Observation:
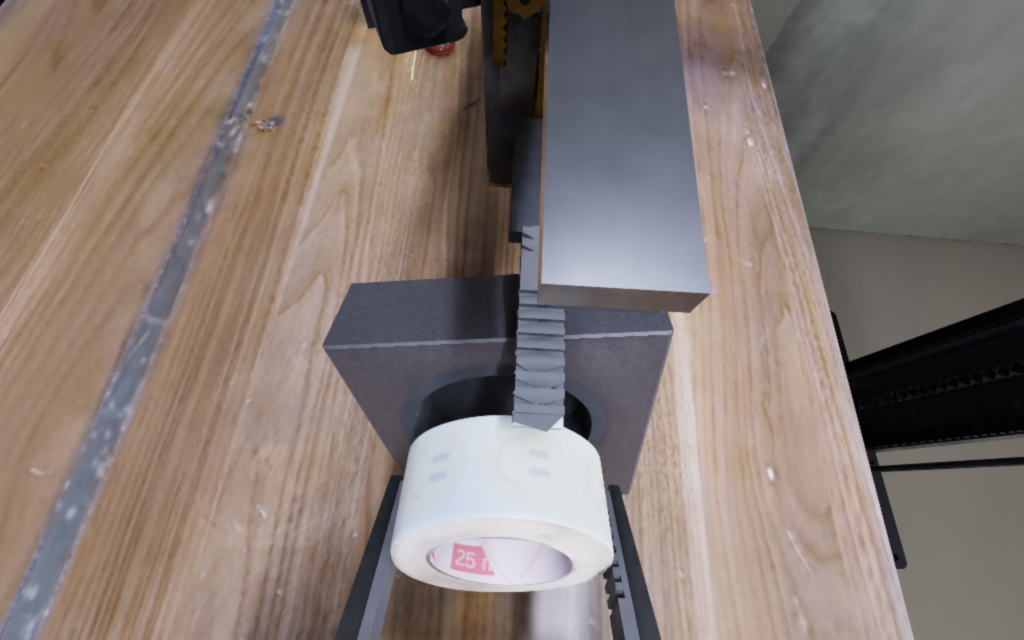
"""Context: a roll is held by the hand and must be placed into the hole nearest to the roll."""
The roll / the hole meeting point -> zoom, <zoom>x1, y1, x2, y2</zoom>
<zoom>280, 310, 600, 630</zoom>
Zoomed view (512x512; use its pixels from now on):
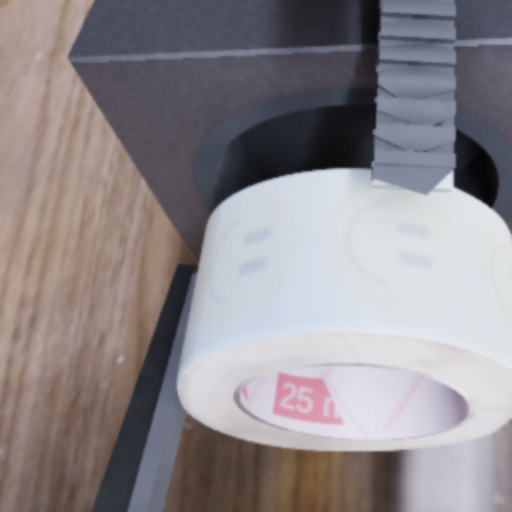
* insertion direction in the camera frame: [0.02, -0.70, 0.71]
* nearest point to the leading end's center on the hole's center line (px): (352, 257)
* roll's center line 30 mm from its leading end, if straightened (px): (349, 406)
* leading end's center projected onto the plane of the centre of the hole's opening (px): (359, 184)
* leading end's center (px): (356, 250)
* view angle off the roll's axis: 64°
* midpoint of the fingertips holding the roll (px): (359, 293)
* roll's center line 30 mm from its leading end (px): (350, 405)
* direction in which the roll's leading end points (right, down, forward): [0.02, -0.70, 0.71]
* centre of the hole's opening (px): (355, 191)

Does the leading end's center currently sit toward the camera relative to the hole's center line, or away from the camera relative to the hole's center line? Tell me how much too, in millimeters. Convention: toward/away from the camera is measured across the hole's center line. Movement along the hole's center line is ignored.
toward, 3.2 mm

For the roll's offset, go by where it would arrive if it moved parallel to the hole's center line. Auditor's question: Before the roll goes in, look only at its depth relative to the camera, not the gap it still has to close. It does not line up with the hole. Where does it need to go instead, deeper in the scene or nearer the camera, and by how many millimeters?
Deeper in the scene, 3.2 mm

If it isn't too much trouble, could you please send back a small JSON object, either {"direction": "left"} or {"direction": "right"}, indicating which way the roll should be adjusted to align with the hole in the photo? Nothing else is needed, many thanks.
{"direction": "left"}

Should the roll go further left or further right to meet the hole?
left
